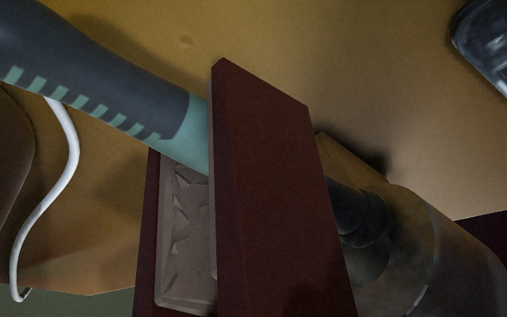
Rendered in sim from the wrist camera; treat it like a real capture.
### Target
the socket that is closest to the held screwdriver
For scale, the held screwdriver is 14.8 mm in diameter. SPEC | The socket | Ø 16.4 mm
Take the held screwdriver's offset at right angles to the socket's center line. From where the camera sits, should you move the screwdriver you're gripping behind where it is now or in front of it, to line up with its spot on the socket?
In front
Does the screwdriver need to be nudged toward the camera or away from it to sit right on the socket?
Toward it
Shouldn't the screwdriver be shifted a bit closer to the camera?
Yes
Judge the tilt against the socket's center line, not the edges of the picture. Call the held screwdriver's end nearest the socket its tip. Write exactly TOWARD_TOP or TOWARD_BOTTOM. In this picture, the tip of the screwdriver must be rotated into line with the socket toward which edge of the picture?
TOWARD_BOTTOM
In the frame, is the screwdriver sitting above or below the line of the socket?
Above
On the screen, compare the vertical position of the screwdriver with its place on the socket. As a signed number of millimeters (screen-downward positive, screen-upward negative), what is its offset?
-7.7 mm
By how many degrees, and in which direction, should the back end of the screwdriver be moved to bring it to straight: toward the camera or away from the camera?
4°, away from the camera
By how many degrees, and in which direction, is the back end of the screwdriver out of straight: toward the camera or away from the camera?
4°, toward the camera
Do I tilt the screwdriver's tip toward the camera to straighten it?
Yes.
